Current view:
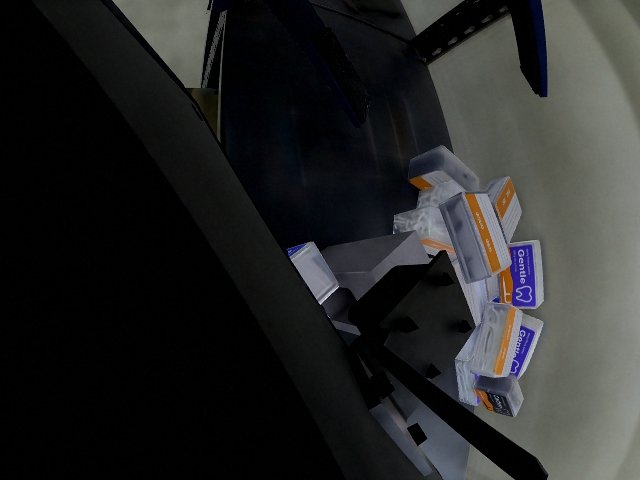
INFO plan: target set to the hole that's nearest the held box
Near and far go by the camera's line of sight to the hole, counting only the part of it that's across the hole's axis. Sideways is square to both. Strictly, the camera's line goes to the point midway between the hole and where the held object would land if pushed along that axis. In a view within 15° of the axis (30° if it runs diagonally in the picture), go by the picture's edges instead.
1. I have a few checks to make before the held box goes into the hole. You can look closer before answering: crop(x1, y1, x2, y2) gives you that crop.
crop(240, 150, 470, 380)
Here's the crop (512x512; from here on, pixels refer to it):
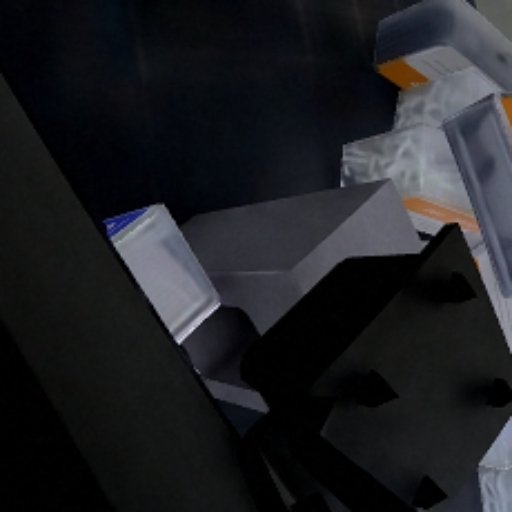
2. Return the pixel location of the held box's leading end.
[149, 257]
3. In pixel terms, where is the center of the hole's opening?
[219, 347]
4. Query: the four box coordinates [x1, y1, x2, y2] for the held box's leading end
[86, 200, 225, 301]
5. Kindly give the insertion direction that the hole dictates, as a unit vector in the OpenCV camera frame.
[0.73, -0.51, 0.46]
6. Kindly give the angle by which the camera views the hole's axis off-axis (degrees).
68°
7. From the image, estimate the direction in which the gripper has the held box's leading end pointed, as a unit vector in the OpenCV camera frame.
[0.67, -0.51, 0.54]
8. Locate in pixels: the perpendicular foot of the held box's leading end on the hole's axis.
[209, 356]
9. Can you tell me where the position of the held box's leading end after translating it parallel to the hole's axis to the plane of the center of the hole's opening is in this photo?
[160, 249]
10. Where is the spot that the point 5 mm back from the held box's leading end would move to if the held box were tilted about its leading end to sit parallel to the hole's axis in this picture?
[137, 266]
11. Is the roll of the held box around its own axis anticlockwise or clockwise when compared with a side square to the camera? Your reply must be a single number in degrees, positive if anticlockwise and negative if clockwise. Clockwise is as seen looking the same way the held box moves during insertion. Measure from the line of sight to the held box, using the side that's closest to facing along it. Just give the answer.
-14
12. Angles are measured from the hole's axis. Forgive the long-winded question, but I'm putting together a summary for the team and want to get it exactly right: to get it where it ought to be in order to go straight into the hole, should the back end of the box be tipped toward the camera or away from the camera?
Away
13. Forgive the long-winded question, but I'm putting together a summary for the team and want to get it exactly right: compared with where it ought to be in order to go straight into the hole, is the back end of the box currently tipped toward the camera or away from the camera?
Toward
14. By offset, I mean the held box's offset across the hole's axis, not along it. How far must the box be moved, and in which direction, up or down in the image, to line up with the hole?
37.3 mm down
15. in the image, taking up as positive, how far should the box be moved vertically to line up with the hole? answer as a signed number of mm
-37.3 mm
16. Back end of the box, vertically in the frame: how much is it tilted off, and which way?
3°, down
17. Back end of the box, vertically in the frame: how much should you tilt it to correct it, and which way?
3°, up
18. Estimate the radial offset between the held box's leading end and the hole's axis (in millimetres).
39.7 mm
